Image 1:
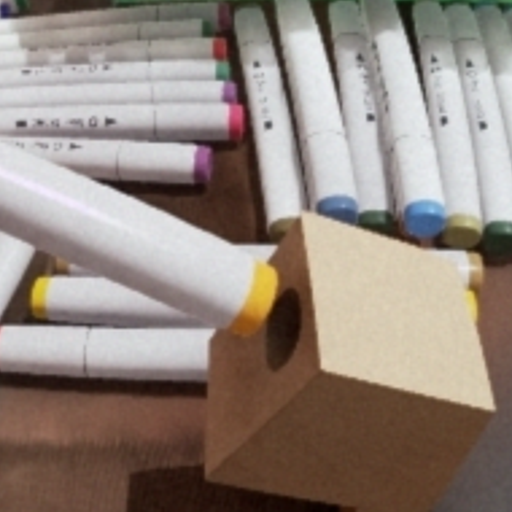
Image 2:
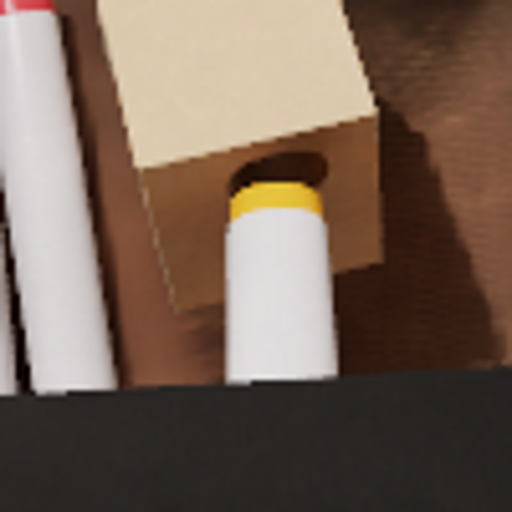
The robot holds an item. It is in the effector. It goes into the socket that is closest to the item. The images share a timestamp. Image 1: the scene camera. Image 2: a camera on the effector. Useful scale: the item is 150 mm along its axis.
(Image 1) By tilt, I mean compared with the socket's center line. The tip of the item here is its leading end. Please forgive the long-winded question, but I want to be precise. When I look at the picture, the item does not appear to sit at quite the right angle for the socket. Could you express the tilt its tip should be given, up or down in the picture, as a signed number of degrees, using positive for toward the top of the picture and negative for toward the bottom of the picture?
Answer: +9.1°
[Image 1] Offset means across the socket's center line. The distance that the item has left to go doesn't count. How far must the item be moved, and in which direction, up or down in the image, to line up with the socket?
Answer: 3.8 mm down
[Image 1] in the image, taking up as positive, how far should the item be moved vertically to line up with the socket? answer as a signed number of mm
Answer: -3.8 mm
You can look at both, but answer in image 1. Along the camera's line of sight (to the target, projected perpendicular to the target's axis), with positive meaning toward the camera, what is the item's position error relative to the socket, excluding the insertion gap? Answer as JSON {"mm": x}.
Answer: {"mm": 1.7}
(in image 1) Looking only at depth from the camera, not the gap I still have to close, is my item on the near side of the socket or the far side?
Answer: It's on the near side.
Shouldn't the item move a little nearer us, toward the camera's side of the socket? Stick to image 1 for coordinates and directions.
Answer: No
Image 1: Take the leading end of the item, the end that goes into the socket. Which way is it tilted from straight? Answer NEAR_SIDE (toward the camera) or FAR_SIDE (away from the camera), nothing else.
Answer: NEAR_SIDE
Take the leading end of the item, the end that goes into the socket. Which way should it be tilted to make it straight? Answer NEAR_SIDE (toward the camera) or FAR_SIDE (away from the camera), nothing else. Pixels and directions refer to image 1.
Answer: FAR_SIDE
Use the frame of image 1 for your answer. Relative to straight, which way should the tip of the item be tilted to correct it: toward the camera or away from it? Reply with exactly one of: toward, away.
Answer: away
